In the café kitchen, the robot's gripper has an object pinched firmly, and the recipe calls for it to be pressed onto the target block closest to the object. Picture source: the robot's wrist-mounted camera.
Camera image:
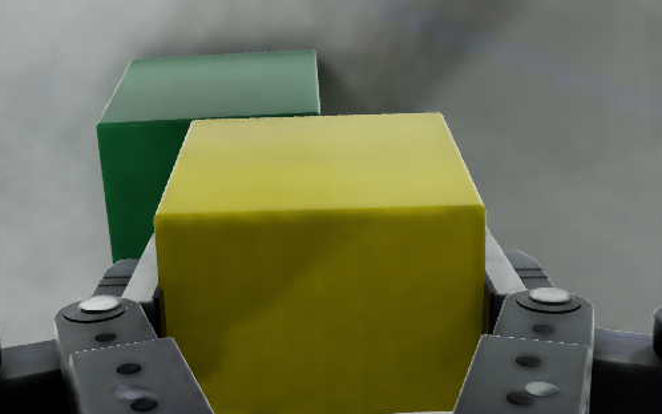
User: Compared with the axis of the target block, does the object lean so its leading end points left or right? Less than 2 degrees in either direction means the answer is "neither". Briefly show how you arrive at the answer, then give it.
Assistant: Leading end at (320, 232)
30 mm back along its center line: (322, 302)
If it were straight, that would be at (324, 312)
The difference has a component of 3.3 px left
At about 5.8 px/mm, that's 3.3 / 5.8 = 0.6 mm
Its back end leans asin(0.6 / 30) = 1° that way, so its leading end points right
Final answer: neither
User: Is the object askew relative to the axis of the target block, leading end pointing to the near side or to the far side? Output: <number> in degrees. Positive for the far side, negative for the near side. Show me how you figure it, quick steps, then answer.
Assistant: If it were straight, the object would be seen about 27° from end-on
It's seen about 23° from end-on
Its back end leans 27 - 23 = 4° to the near side, so its leading end points to the far side
Final answer: 4
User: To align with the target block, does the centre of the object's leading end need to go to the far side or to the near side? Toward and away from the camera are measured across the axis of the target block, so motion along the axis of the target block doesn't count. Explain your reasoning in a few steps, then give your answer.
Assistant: Leading end at (320, 232), target block at (216, 221)
Gap along the axis ≈ 21.1 mm
Pushed straight on, it lands at (317, 187)
Its miss has a component of 39.3 px to the near side
Scale that way ≈ 4.07 px/mm
Offset = 39.3 / 4.07 = 9.7 mm
Final answer: far side
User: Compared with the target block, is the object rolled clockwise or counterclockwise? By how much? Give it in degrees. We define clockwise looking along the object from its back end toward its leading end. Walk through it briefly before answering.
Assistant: Across its leading end, its midline runs from (198, 235) to (442, 228)
Matched to the target block, that would run from (198, 237) to (442, 226)
So it's rolled about 1° clockwise
Final answer: clockwise, 1 degree
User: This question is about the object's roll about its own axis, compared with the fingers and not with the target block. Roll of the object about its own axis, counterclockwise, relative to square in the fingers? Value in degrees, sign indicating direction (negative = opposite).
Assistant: 0
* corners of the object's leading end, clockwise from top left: (190, 118), (442, 111), (442, 339), (205, 345)
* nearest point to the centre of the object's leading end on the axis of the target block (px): (208, 268)
